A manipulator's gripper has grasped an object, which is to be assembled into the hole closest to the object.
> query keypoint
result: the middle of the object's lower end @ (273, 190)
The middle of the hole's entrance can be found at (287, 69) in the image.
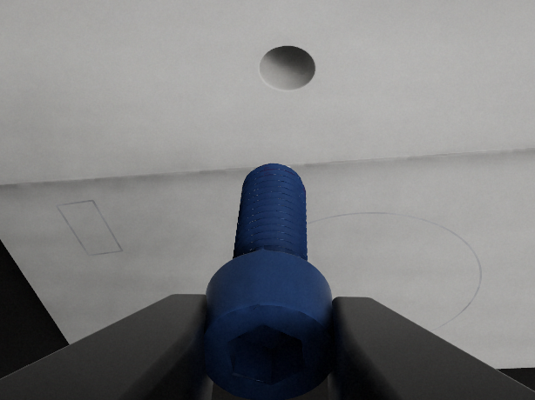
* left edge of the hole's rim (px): (259, 68)
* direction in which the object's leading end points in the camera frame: [0.00, -0.50, 0.86]
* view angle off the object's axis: 33 degrees
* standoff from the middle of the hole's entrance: 29.4 mm
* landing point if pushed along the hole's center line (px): (277, 55)

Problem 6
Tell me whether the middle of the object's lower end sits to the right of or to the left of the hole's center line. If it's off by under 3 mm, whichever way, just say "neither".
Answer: neither

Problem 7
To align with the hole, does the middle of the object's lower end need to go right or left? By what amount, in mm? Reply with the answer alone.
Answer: 1.6 mm right

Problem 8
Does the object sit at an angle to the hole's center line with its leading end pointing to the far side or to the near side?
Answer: far side

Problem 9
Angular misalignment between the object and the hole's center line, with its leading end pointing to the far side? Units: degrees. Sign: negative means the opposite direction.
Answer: 14

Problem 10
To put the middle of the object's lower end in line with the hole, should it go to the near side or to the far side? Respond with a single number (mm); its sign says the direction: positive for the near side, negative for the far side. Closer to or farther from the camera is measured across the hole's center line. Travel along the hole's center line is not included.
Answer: -2.8
